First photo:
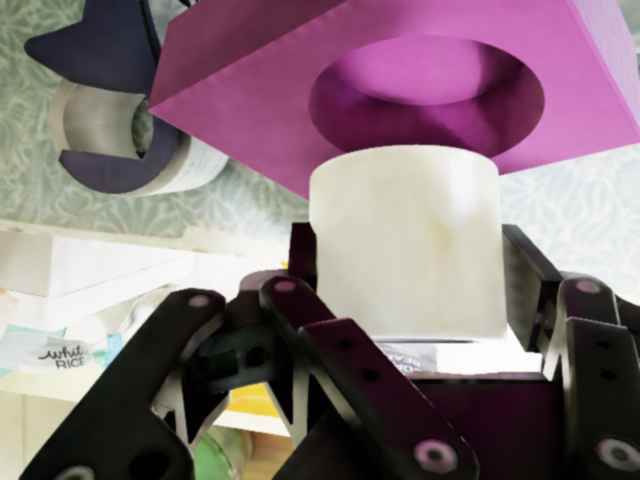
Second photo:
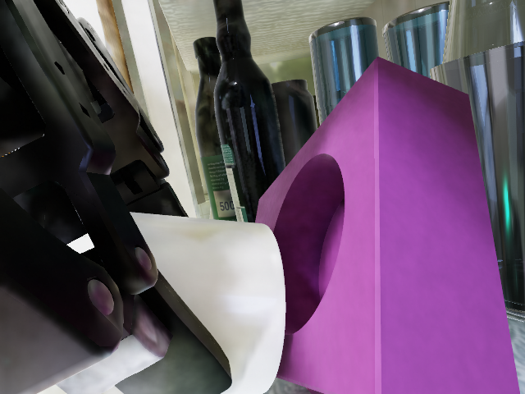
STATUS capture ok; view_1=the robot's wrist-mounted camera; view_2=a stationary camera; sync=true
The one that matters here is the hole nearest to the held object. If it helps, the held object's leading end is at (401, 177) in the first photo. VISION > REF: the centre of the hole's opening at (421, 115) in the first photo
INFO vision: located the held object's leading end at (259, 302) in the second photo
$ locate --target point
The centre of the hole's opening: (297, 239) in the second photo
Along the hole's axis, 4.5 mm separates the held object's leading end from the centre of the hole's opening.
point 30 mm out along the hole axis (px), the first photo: (417, 219)
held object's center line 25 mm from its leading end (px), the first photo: (403, 256)
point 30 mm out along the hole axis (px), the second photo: (212, 217)
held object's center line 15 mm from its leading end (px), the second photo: (218, 301)
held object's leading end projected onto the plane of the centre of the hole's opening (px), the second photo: (270, 304)
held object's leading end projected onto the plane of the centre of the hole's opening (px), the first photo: (402, 164)
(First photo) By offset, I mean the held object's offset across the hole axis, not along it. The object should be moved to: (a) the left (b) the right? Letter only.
b
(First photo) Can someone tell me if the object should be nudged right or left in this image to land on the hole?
It should be nudged right.
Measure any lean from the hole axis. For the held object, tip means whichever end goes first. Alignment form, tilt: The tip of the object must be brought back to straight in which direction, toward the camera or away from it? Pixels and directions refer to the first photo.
The tip must be brought back 8.8° away from the camera.
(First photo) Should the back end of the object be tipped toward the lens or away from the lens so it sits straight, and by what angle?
Toward the lens, 8.8°
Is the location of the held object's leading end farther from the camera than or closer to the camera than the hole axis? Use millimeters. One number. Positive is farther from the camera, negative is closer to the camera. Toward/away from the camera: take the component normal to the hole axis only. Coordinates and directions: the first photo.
27.2
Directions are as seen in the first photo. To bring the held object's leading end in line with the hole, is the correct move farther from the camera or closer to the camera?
closer
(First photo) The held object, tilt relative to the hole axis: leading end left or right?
left
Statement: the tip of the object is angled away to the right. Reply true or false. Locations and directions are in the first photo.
false
